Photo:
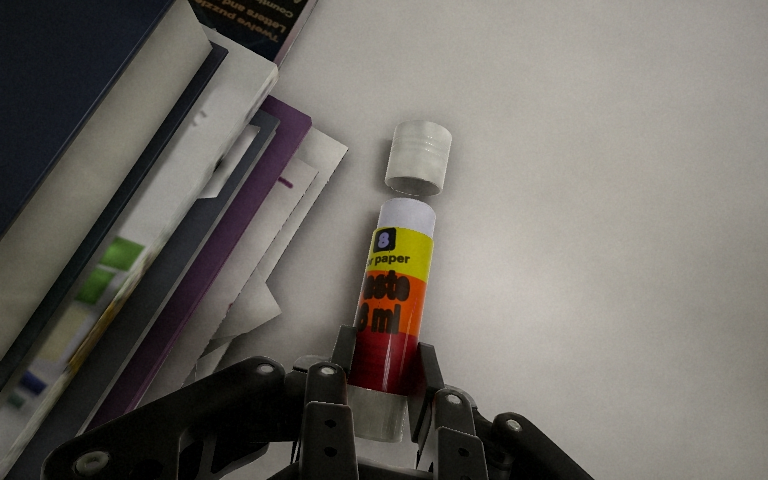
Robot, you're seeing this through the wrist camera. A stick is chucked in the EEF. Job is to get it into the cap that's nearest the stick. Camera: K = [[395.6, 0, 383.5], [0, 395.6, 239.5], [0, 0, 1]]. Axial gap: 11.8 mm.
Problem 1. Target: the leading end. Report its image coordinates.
[409, 208]
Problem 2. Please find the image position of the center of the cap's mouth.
[413, 186]
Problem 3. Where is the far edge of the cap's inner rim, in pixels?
[411, 194]
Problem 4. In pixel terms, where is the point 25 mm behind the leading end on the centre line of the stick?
[400, 256]
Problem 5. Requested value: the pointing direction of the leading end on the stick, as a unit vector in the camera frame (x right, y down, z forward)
[0.19, -0.93, 0.31]
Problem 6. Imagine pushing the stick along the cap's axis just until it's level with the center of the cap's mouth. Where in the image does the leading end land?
[413, 185]
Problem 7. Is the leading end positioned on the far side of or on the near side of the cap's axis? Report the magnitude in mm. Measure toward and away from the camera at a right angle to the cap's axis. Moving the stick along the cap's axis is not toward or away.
2.4 mm to the near side
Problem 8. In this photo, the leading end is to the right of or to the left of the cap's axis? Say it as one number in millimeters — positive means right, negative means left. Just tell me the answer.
0.1
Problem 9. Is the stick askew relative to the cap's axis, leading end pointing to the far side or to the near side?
Far side
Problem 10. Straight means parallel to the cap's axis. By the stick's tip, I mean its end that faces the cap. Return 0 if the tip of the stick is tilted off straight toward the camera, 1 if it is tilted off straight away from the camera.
1
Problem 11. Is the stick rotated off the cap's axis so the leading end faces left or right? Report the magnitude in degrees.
0.2° left
